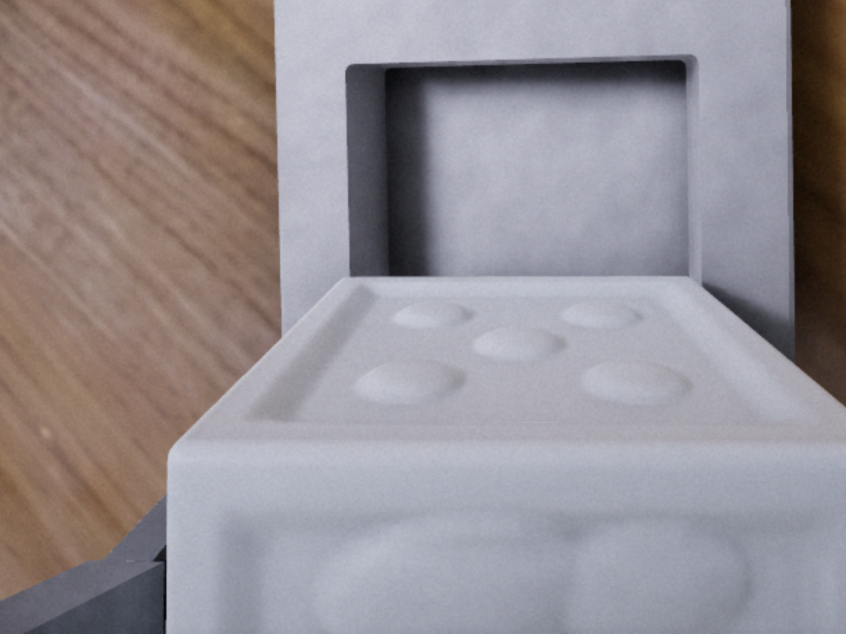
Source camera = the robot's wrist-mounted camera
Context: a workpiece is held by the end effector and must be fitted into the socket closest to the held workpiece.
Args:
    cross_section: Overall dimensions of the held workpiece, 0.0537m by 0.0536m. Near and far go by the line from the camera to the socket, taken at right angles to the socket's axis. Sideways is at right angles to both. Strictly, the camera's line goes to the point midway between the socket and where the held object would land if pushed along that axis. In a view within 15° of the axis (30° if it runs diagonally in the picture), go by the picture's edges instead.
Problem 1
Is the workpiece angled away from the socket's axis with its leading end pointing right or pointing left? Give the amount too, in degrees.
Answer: 8° left
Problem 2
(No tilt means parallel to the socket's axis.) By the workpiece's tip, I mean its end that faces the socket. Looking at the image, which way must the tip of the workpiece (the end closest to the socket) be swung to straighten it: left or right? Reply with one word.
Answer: right
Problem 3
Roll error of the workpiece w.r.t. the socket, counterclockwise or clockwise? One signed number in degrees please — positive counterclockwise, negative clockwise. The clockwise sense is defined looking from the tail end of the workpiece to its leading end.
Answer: -1
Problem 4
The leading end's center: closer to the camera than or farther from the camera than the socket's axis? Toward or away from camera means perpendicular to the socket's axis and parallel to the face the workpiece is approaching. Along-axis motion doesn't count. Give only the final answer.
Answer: farther
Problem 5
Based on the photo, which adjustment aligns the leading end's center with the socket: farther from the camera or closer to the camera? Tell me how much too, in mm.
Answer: 29 mm closer
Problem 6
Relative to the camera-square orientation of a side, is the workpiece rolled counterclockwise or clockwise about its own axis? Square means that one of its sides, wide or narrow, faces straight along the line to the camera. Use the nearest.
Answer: clockwise
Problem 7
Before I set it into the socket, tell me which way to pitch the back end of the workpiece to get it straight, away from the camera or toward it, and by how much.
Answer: Away from the camera by 6°
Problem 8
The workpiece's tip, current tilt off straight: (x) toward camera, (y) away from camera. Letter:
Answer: y
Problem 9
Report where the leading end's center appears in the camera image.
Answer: (517, 454)
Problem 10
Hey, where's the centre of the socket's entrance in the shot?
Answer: (516, 237)
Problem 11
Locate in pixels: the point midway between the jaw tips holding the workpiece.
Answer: (520, 539)
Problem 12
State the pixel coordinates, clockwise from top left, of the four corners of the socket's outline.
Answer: (345, 64), (698, 53), (704, 428), (352, 402)
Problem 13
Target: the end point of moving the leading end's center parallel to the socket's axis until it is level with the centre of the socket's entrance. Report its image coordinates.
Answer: (523, 430)
